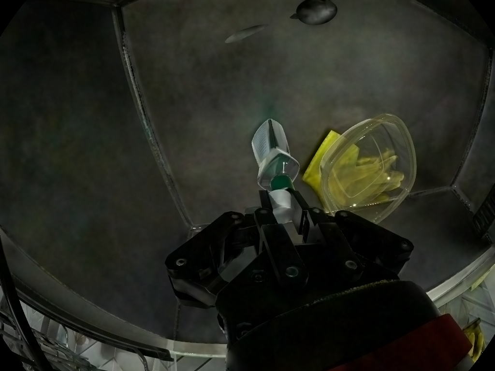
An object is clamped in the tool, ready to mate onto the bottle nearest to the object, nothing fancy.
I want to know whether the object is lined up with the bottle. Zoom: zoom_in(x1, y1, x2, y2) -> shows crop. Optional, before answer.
zoom_in(220, 150, 320, 250)
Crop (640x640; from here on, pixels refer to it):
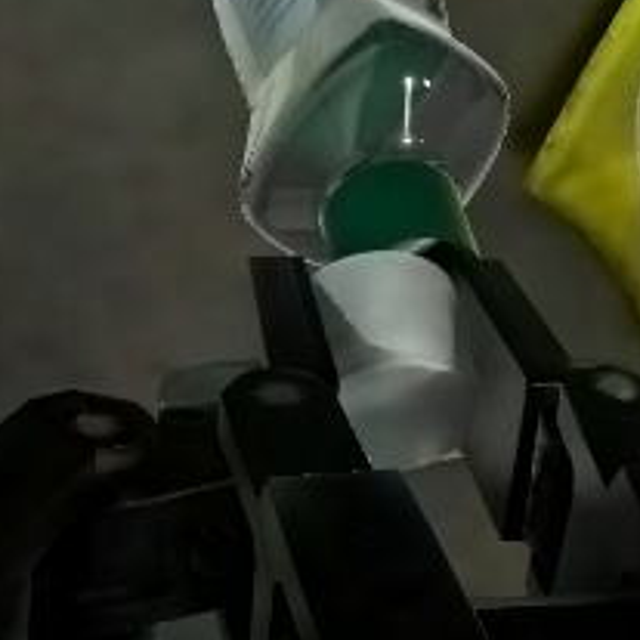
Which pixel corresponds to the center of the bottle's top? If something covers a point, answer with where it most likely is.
(412, 290)
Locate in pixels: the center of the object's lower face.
(371, 311)
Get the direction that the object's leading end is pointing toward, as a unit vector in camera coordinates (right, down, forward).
[-0.04, -0.69, 0.72]
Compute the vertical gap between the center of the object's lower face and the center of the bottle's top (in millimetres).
4.4 mm
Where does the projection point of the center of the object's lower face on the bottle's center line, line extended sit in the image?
(418, 312)
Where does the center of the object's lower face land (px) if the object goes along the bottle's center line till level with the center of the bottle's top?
(366, 289)
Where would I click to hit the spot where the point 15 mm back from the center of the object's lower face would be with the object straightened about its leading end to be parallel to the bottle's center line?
(390, 394)
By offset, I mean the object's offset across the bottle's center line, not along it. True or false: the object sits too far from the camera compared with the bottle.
False
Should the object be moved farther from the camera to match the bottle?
Yes
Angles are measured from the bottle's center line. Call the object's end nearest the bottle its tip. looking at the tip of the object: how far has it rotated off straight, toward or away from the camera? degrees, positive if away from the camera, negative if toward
-4.0°
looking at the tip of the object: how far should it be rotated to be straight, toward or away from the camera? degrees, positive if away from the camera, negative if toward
+4.0°
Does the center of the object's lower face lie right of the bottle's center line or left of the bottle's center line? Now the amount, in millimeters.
left, 6.0 mm
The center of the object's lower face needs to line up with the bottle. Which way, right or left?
right
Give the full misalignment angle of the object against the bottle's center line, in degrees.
4.4°
